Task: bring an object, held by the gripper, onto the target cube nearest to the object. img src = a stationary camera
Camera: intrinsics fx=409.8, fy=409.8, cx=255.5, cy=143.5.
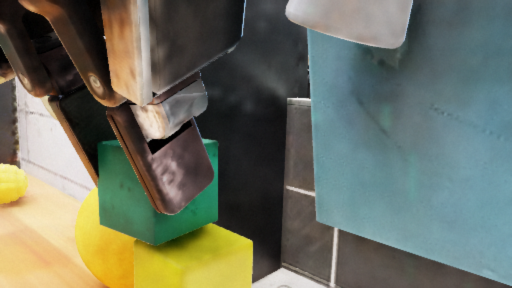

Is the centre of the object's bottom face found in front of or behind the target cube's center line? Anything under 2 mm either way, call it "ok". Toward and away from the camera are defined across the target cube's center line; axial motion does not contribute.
behind
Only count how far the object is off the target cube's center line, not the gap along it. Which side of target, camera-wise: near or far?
Far.
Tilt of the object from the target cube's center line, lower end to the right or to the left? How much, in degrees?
1° right
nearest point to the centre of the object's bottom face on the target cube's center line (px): (194, 231)
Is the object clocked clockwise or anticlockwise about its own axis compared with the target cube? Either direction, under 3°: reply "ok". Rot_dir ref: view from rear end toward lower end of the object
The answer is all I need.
anticlockwise
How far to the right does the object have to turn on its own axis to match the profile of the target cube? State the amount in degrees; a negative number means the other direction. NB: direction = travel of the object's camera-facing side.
-8
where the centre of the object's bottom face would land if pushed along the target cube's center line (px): (160, 230)
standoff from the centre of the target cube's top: 2.6 mm
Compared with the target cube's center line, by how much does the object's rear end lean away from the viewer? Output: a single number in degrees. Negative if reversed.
1
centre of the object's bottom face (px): (160, 222)
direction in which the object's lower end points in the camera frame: [-0.02, 0.99, 0.17]
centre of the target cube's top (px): (194, 238)
